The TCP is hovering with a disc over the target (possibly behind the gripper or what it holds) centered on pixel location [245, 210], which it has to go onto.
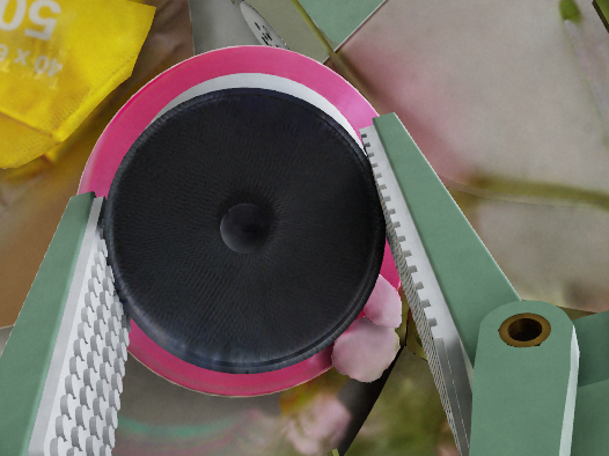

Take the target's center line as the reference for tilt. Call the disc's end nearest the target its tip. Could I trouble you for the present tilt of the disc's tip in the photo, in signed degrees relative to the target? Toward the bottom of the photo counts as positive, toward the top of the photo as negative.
-19°
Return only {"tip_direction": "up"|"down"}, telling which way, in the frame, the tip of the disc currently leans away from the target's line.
{"tip_direction": "up"}
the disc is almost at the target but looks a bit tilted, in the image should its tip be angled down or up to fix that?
its tip should be angled down.
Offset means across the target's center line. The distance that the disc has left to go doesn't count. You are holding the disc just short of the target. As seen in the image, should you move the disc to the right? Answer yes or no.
No
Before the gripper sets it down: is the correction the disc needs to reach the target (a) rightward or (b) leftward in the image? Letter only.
b
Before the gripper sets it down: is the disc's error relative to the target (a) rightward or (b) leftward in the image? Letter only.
a
